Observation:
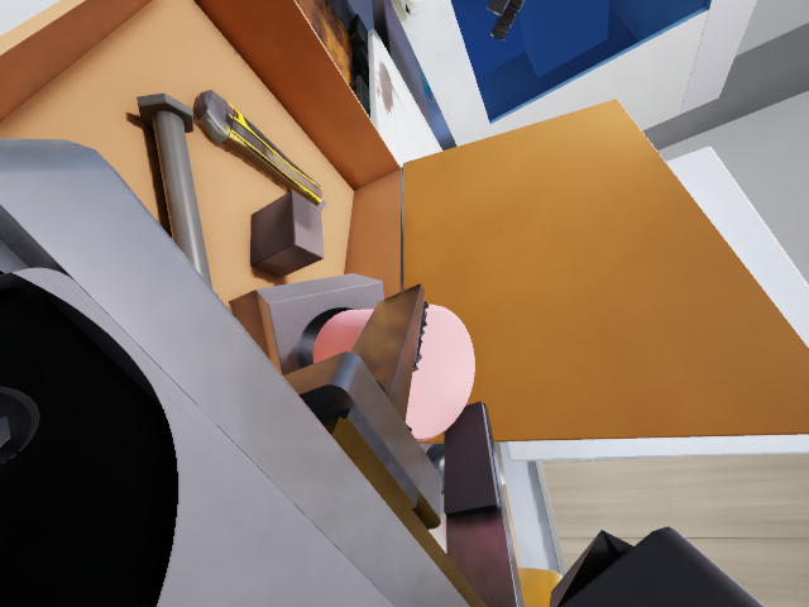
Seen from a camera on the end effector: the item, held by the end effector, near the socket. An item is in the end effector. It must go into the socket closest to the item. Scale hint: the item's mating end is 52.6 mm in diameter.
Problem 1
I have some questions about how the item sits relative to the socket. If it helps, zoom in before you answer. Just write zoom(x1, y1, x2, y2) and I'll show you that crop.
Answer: zoom(230, 230, 480, 480)
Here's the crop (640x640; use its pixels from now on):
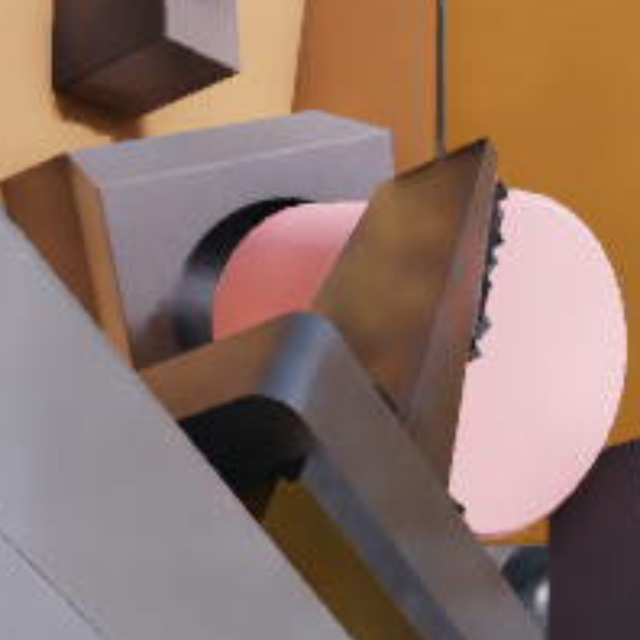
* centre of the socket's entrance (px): [279, 299]
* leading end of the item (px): [317, 310]
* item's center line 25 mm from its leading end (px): [370, 324]
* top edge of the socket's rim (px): [274, 198]
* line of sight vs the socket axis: 28 degrees
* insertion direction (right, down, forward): [-0.53, -0.19, 0.82]
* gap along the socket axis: 16 mm
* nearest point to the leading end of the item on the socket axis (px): [303, 320]
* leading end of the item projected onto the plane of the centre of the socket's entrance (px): [292, 290]
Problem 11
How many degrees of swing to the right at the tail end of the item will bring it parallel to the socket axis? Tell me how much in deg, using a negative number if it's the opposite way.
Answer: -4
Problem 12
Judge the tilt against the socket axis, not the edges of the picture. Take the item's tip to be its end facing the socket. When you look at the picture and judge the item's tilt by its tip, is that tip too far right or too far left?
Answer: The tip is too far left.
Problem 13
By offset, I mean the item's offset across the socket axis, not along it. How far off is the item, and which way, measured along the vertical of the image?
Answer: 2 mm toward the top
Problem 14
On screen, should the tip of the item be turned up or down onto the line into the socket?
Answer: up
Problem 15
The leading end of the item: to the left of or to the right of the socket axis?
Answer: right
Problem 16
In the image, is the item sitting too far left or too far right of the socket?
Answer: Right
